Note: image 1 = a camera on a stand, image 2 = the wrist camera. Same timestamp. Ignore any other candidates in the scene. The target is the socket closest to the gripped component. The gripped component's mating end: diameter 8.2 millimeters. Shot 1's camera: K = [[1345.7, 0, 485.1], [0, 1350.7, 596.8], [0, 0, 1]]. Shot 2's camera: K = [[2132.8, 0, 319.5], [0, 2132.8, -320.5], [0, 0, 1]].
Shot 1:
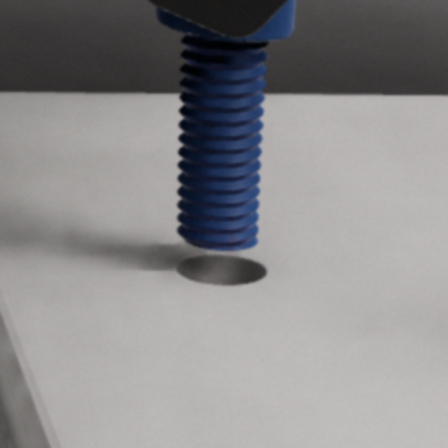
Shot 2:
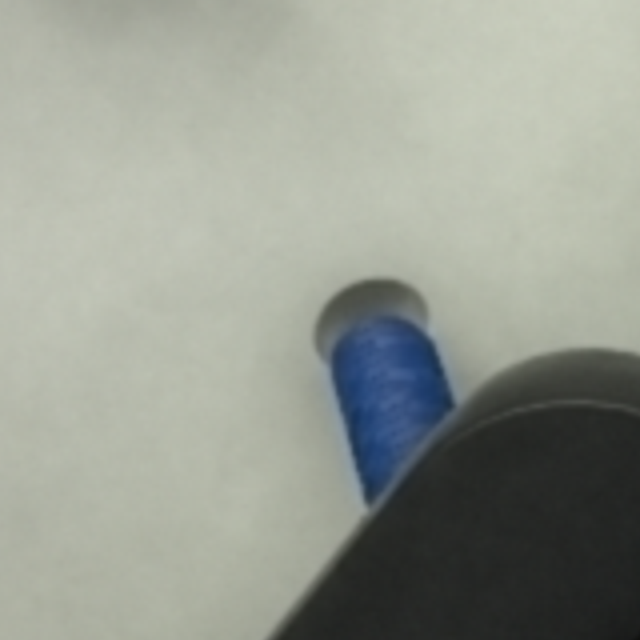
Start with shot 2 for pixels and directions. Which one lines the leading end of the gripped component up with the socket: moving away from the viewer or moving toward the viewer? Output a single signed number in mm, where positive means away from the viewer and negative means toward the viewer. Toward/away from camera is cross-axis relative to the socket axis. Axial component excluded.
-0.5
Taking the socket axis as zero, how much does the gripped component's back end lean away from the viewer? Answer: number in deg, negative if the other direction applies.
-1
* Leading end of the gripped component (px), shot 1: (217, 238)
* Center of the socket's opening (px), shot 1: (221, 268)
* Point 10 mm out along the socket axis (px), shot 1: (221, 171)
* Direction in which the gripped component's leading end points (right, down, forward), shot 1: [-0.13, 0.84, 0.52]
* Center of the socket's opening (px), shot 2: (372, 330)
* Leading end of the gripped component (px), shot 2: (382, 359)
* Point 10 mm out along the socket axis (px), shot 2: (403, 414)
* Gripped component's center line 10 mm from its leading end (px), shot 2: (410, 445)
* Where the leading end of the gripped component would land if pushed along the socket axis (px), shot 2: (373, 335)
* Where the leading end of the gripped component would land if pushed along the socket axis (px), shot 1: (217, 267)
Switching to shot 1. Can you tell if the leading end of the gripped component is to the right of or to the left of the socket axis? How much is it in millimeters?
Left, 0.4 mm
